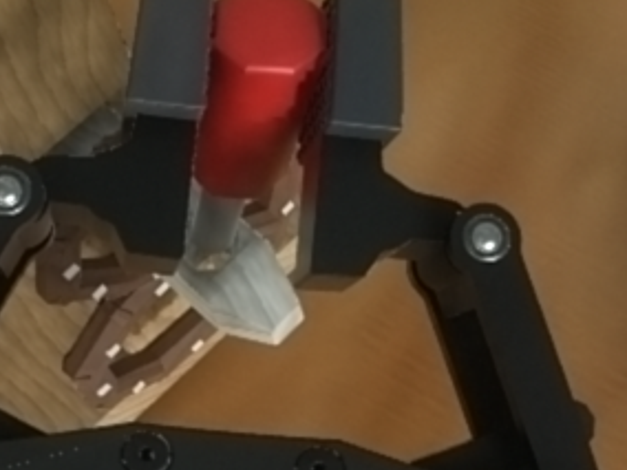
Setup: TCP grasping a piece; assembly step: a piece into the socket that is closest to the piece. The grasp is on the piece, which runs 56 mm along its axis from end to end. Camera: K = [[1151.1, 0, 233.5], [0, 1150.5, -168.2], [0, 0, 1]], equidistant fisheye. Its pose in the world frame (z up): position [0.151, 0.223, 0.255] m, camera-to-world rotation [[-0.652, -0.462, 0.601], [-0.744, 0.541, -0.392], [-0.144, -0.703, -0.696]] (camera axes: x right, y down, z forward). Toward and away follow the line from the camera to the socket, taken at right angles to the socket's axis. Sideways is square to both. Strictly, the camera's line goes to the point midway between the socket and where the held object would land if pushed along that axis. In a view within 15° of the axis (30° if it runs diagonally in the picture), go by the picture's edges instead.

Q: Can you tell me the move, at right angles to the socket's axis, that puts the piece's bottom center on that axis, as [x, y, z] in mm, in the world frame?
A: [1.1, -0.3, 0.0]
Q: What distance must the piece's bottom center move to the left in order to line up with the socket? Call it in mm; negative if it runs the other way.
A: 0.1
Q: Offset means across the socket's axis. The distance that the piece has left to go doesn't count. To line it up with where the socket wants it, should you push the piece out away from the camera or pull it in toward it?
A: Push out
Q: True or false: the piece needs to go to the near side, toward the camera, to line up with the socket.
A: False
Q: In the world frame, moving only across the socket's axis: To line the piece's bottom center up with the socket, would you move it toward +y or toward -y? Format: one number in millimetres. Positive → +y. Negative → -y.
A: -0.3
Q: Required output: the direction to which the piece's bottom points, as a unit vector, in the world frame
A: [0.17, 0.23, -0.96]
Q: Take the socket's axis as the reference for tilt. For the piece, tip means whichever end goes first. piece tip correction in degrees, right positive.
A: 15.7
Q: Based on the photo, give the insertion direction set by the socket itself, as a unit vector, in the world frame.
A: [0.00, 0.00, -1.00]
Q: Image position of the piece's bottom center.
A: (208, 247)
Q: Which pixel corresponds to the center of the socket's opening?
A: (206, 244)
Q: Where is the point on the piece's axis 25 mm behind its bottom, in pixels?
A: (231, 164)
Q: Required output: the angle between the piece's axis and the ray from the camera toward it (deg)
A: 26.7
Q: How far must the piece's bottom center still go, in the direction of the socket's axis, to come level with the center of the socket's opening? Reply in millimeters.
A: 1.3 mm
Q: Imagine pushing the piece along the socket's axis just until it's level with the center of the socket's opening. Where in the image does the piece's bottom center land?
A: (209, 250)
